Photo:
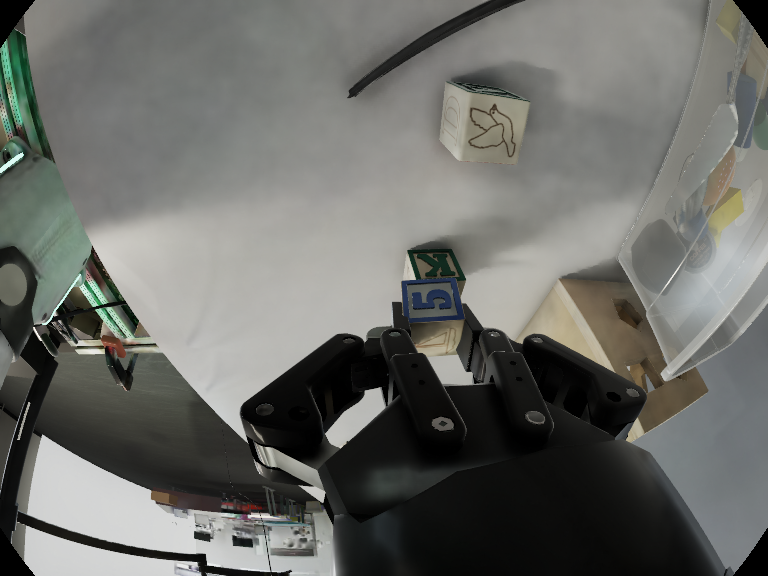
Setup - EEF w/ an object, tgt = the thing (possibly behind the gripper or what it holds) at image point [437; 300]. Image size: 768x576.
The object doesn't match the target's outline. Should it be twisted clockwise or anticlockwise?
clockwise
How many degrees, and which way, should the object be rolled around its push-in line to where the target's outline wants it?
8° clockwise.
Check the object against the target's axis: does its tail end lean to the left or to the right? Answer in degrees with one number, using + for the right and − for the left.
-7
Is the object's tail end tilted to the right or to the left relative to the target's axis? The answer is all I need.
Left
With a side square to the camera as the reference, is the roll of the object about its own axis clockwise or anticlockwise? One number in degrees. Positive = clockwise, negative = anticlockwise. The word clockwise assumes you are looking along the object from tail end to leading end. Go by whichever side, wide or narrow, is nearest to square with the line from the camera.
+7
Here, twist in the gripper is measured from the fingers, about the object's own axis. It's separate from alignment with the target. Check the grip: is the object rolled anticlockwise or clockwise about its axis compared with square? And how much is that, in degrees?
Anticlockwise, 6 deg
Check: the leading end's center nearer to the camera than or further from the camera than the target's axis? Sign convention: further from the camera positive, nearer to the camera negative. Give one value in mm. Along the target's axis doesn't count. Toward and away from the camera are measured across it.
-7.5
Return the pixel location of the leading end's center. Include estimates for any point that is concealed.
(427, 298)
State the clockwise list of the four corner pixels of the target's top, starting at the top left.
(416, 282), (467, 279), (455, 315), (410, 319)
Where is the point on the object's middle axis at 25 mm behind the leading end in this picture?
(432, 334)
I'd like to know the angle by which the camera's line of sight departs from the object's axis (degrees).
48 deg
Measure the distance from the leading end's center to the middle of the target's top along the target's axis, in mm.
2.3 mm
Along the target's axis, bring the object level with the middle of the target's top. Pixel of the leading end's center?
(426, 295)
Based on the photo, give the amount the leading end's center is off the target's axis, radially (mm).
9.0 mm
